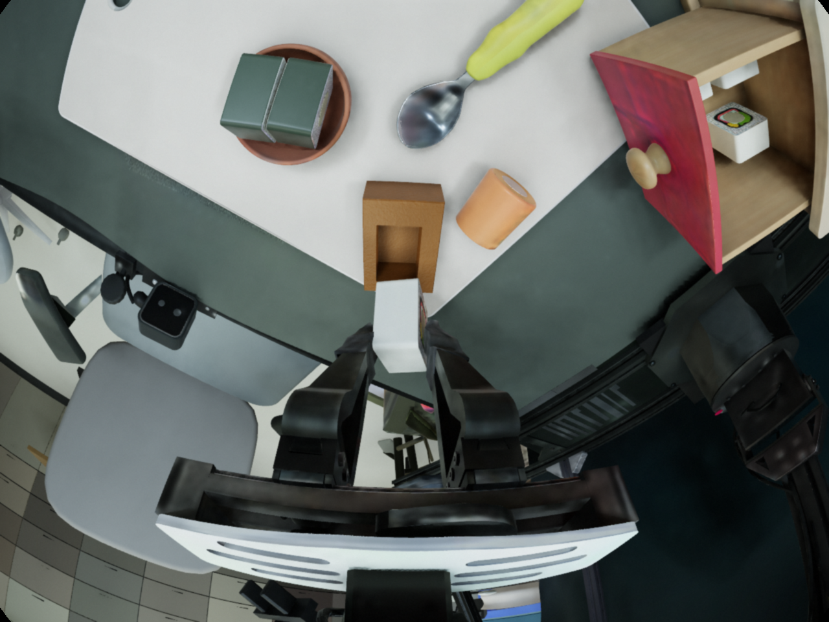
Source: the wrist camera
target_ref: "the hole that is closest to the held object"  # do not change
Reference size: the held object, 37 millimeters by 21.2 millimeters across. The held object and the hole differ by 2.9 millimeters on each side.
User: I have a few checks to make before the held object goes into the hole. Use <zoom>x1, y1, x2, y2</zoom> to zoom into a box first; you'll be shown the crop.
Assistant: <zoom>290, 190, 500, 400</zoom>
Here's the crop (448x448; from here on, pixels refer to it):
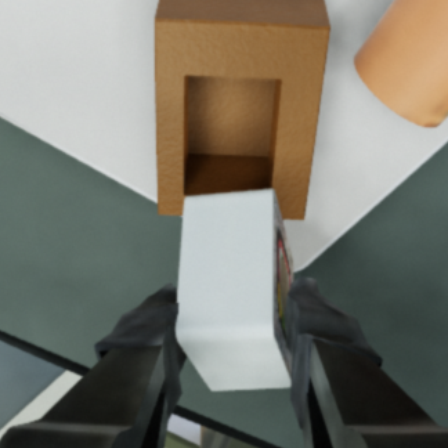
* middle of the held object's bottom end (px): (242, 228)
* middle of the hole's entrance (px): (229, 140)
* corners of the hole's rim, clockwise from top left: (184, 75), (282, 79), (270, 198), (183, 195)
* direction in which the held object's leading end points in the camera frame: [0.01, -0.87, 0.49]
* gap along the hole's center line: 37.9 mm
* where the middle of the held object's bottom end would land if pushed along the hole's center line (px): (242, 142)
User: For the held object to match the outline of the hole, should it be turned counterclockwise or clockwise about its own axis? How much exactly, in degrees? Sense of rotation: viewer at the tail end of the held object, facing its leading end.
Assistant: 13° clockwise
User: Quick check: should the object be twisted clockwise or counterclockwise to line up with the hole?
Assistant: clockwise
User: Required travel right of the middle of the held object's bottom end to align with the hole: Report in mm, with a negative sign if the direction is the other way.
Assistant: -3.8
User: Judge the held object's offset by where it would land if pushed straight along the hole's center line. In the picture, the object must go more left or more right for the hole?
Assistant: More left
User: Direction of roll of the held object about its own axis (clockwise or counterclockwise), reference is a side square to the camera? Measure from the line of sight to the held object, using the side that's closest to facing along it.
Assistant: counterclockwise
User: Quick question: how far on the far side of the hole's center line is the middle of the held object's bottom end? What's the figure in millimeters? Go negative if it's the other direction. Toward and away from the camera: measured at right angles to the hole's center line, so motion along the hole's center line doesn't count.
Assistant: 0.7
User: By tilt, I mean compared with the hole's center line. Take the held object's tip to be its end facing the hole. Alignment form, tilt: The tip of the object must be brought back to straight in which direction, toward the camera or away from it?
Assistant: The tip must be brought back 17° away from the camera.
